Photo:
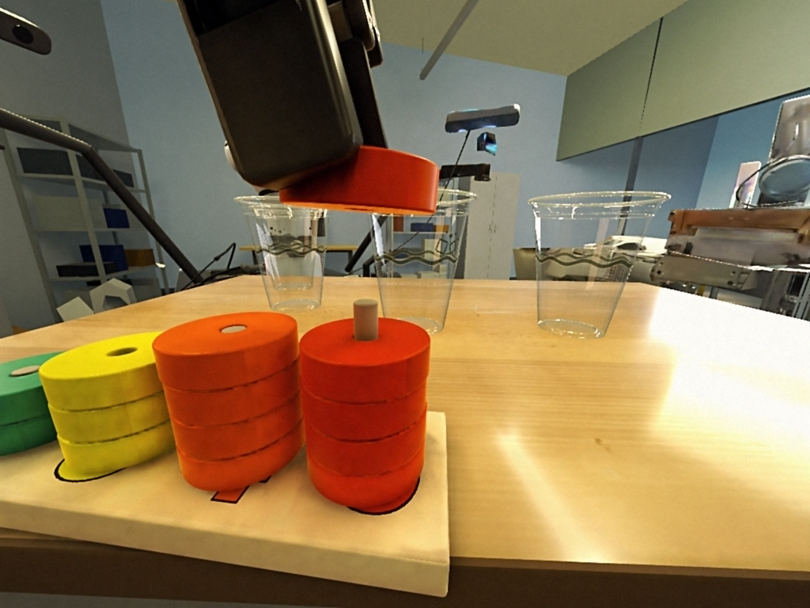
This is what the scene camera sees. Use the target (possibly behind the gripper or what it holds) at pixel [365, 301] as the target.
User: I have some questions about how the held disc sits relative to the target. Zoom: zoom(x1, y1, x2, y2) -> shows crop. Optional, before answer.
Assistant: zoom(240, 110, 490, 360)
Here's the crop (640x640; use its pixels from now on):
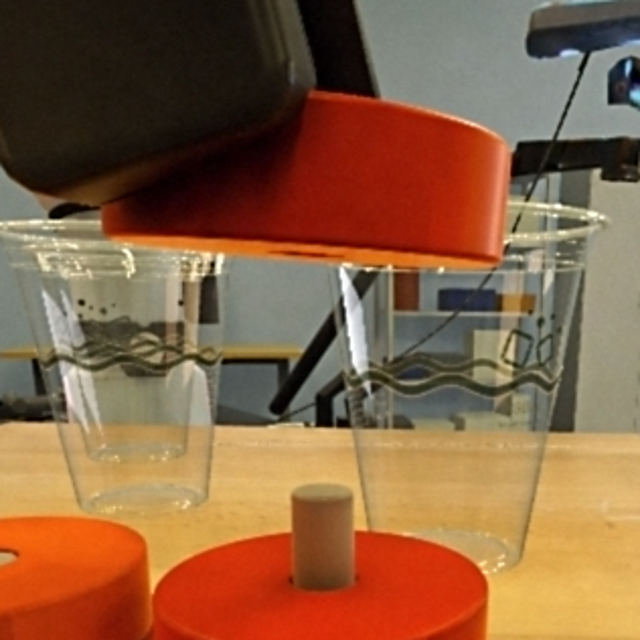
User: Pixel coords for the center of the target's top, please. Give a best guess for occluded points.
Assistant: (322, 489)
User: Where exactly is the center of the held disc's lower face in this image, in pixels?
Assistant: (310, 255)
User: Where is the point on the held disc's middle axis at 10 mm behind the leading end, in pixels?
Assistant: (312, 142)
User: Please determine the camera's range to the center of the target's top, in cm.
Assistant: 8.0 cm
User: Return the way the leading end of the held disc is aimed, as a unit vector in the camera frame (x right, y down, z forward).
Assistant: [-0.06, 0.96, 0.27]
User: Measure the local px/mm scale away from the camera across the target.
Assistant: 2.2
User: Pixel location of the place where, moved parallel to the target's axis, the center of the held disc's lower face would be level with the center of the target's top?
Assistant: (315, 495)
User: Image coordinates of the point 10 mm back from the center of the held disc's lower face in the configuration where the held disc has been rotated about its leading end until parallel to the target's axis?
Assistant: (307, 142)
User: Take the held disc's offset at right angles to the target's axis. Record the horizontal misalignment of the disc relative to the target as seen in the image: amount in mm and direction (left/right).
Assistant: 0.7 mm left
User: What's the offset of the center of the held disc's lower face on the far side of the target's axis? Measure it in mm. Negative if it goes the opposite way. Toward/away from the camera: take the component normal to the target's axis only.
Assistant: -2.6
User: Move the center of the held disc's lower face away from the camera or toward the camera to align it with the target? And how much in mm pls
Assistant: Away, 2.6 mm
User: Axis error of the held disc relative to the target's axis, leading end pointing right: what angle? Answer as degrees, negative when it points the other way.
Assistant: -3
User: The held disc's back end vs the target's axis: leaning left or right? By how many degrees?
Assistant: Right, 3°
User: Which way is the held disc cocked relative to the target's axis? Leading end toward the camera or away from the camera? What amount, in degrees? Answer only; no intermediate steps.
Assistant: Away, 1°
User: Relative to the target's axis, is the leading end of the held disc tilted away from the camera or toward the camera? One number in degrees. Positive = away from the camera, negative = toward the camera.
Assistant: 1
